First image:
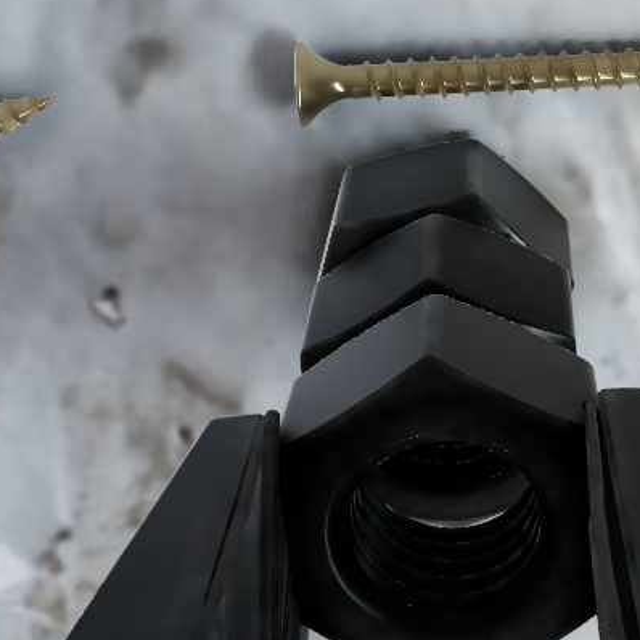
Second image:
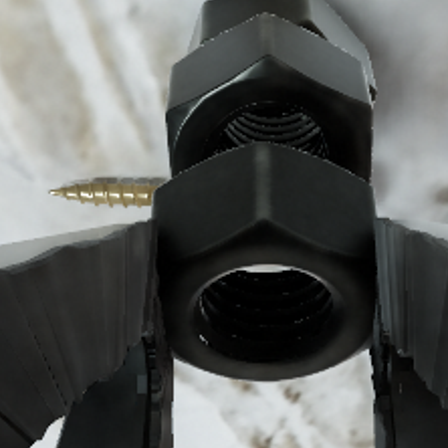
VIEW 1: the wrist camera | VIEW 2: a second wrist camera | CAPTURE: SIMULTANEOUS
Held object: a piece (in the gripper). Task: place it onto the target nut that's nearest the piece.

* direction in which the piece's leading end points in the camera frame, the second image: [-0.06, -0.76, 0.64]
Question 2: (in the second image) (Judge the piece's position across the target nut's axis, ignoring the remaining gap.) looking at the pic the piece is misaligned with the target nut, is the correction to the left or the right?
to the right
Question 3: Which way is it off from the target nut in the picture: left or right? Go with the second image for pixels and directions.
Left
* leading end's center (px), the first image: [448, 443]
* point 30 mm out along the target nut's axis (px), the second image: [283, 372]
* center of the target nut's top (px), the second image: [271, 167]
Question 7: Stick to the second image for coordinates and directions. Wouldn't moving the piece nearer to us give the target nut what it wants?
Yes
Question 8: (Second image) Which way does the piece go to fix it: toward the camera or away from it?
Toward the camera, 2.6 mm.
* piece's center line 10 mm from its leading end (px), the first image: [444, 520]
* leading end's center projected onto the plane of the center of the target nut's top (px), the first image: [451, 389]
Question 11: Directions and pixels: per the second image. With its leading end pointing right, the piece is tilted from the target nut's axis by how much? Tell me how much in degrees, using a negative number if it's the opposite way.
1
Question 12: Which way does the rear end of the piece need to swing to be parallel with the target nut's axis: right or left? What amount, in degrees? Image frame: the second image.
1° right
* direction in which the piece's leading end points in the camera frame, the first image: [0.03, -0.29, 0.96]
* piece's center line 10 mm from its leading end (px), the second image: [266, 301]
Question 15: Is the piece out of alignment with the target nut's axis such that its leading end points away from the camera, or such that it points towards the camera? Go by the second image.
towards
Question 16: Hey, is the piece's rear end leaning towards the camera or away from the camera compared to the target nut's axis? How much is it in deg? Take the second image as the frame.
10° away
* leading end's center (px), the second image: [265, 224]
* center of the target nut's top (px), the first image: [442, 418]
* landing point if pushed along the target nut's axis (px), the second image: [263, 188]
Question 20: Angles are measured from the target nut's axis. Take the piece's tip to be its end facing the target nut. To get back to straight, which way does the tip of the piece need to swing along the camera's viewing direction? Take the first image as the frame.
Toward the camera
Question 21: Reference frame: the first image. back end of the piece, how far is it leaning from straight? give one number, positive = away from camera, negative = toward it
-10°
